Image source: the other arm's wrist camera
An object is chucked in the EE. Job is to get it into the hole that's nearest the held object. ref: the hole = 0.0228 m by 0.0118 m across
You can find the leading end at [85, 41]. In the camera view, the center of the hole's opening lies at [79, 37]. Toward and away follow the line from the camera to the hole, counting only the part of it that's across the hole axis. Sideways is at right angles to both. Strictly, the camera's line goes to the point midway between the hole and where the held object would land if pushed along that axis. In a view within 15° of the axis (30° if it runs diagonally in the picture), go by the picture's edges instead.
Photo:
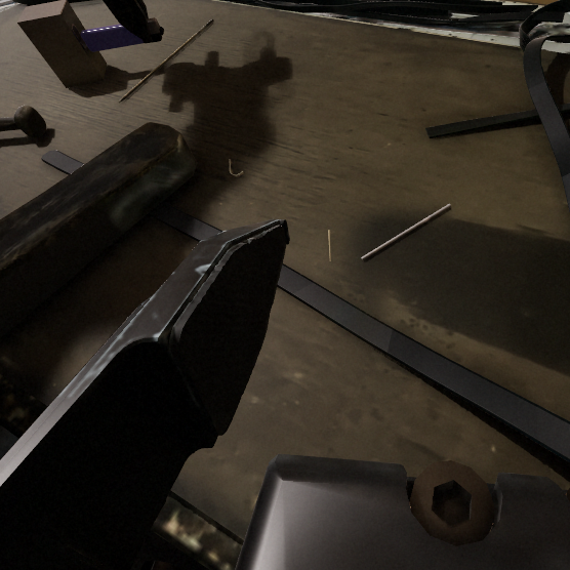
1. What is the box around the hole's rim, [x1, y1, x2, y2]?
[72, 25, 86, 48]

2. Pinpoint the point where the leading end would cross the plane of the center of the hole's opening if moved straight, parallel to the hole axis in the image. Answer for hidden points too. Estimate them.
[83, 42]

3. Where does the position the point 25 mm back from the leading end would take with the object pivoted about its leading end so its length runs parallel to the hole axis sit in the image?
[109, 37]

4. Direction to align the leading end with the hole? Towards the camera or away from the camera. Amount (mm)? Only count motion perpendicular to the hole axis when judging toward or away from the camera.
Hard to tell from this view: probably between 11 mm towards and 3 mm away. A closer look or another angle would help.

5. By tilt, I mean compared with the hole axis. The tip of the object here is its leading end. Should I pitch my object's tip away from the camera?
No.

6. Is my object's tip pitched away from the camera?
Yes.

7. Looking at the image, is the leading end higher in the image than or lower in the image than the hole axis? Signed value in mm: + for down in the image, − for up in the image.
+5

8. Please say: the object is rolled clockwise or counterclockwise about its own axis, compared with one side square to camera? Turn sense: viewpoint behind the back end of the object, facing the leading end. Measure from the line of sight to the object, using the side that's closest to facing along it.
Counterclockwise
